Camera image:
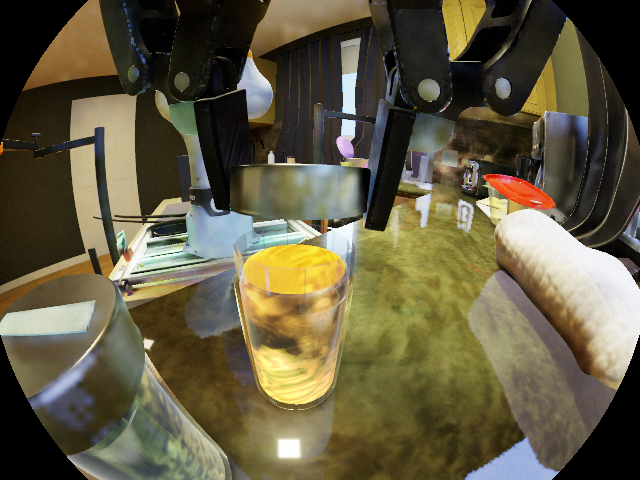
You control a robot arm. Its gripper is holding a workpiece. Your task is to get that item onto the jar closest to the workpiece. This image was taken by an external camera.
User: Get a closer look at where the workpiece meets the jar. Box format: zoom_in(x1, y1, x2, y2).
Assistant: zoom_in(180, 50, 430, 300)
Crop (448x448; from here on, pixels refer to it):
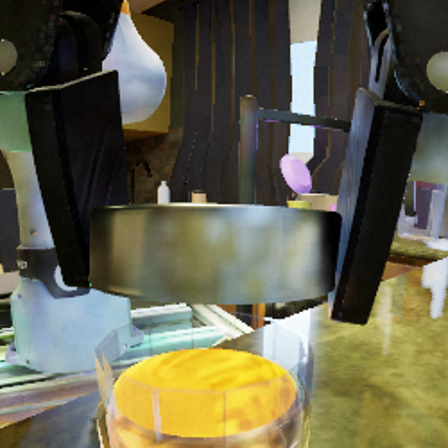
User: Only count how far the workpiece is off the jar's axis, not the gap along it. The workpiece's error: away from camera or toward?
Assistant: Away from the camera.
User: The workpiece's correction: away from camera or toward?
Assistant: Toward the camera.
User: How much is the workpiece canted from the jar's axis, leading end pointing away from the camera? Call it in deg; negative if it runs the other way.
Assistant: -2
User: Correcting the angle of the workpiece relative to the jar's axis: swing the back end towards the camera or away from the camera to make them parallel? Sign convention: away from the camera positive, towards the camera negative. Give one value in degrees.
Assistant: -2
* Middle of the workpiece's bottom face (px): (212, 276)
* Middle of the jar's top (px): (204, 341)
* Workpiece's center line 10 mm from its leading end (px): (214, 221)
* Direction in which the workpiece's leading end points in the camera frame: [-0.04, 0.95, 0.31]
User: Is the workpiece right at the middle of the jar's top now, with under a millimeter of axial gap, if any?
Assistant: No
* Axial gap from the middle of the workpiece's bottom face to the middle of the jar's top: 11.0 mm
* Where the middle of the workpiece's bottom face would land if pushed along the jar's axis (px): (212, 333)
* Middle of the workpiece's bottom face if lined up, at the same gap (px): (203, 281)
